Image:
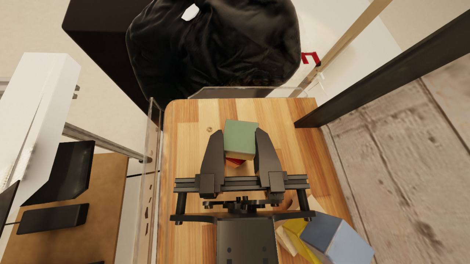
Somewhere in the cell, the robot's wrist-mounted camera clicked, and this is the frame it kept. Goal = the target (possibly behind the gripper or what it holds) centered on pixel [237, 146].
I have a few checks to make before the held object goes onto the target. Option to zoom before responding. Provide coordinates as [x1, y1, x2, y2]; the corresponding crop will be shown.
[180, 100, 280, 200]
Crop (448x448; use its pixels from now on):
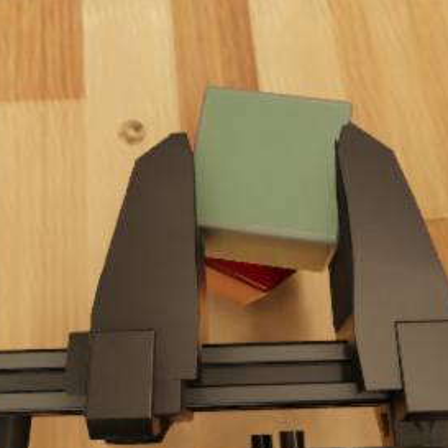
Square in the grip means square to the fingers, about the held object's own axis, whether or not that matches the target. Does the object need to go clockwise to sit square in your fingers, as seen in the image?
No
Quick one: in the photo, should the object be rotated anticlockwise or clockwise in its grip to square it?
It should be rotated anticlockwise in its grip.
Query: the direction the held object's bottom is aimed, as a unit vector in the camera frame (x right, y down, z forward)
[0.04, 0.38, 0.92]
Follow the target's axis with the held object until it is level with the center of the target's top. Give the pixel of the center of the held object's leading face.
(256, 221)
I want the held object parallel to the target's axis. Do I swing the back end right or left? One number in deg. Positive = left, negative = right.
-10
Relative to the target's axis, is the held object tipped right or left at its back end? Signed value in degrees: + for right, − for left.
-10
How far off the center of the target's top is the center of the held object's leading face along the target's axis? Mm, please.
18 mm
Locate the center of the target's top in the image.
(256, 207)
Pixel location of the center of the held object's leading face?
(268, 202)
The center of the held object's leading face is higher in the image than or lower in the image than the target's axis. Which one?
Lower
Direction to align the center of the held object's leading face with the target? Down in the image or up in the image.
Up
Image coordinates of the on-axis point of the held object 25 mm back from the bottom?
(266, 165)
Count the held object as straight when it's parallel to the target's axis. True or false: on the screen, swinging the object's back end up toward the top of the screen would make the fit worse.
True
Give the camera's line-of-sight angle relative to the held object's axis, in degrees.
17 degrees
